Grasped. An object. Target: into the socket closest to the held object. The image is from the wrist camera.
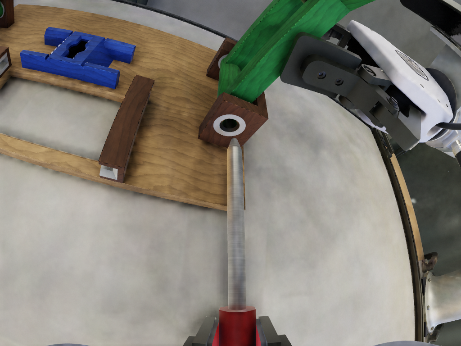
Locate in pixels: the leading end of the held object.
[234, 139]

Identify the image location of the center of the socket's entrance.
[229, 125]

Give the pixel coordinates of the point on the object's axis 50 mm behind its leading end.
[236, 220]

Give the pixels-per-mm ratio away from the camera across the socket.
1.0

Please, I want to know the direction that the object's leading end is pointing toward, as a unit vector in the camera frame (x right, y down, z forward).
[-0.01, -0.91, 0.41]

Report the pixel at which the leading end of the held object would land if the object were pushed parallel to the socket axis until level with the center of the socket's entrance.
[234, 125]

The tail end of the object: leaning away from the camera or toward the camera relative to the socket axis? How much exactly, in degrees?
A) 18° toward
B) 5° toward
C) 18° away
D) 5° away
D

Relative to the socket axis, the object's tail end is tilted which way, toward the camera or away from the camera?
Away

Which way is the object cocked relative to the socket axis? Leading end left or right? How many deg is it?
Left, 1°

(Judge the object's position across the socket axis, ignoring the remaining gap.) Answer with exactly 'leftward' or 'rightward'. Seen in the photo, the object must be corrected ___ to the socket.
leftward

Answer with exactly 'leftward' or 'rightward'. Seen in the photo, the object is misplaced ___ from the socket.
rightward
